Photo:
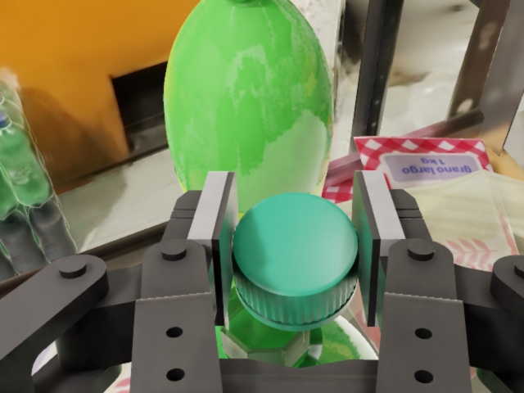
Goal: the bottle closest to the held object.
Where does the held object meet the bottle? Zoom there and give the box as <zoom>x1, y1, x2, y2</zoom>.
<zoom>180, 123, 450, 393</zoom>
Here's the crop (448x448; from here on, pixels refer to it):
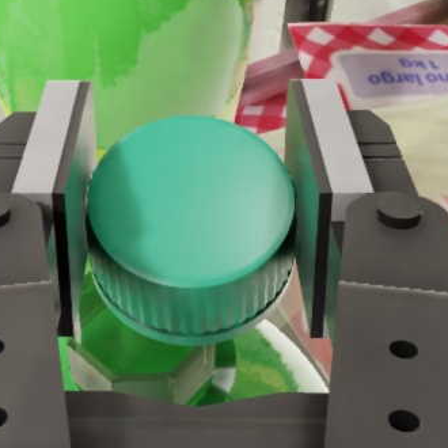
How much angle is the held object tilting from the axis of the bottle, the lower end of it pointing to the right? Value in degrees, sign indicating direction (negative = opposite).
1
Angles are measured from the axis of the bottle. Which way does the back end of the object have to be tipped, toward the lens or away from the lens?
Away from the lens
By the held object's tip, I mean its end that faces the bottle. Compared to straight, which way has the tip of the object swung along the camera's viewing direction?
Away from the camera
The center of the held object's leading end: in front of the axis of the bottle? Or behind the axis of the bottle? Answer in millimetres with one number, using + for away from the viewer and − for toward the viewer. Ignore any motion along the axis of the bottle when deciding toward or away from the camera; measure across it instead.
1.8
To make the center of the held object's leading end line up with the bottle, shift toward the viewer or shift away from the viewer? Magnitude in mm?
1.8 mm toward
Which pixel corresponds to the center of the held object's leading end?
[191, 253]
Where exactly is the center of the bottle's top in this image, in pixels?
[139, 313]
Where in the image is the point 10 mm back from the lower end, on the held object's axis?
[190, 218]
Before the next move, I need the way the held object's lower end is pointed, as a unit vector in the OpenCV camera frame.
[0.05, 0.62, 0.79]
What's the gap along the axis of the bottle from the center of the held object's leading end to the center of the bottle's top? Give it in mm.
15.3 mm
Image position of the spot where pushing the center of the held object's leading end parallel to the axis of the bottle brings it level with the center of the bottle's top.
[189, 304]
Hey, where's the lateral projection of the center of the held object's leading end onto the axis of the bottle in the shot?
[137, 263]
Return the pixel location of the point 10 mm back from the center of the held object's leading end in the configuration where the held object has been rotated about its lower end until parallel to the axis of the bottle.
[192, 215]
